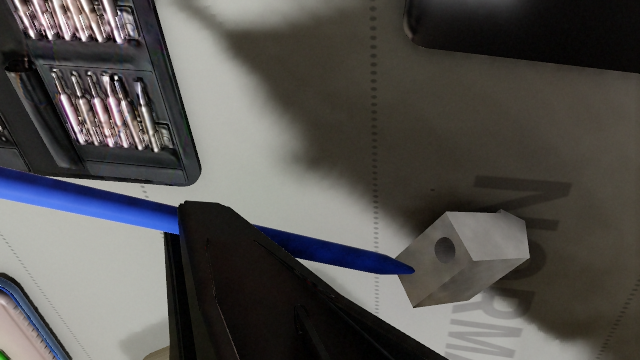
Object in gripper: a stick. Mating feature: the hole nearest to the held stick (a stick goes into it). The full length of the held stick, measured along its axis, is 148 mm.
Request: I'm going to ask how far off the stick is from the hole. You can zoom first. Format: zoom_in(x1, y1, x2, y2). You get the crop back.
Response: zoom_in(310, 180, 490, 360)
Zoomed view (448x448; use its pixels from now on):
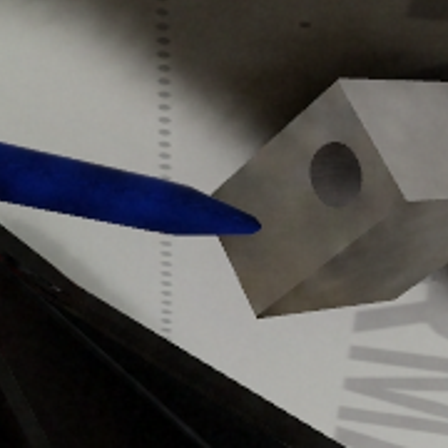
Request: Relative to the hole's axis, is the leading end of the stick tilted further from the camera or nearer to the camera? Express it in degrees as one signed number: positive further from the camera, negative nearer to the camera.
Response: -5
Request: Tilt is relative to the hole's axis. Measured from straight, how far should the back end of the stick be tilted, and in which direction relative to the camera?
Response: 5°, toward the camera
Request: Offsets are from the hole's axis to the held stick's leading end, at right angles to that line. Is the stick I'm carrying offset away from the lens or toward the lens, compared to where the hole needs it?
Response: It's offset away from the lens.
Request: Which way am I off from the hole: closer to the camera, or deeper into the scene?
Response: Deeper into the scene.
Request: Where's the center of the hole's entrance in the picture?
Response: (335, 174)
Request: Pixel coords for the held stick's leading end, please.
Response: (258, 226)
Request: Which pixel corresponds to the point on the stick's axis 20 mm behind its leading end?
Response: (130, 199)
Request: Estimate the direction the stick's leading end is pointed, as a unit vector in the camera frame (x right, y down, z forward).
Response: [0.84, 0.25, 0.48]
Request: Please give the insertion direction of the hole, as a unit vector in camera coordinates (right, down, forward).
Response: [0.80, 0.06, 0.60]
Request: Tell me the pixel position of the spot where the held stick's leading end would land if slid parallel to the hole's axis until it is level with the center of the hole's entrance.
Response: (302, 223)
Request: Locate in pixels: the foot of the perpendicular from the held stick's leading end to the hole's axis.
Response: (291, 176)
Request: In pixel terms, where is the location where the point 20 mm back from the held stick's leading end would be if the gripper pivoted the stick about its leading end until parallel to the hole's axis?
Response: (138, 235)
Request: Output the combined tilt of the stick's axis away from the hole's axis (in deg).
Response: 13
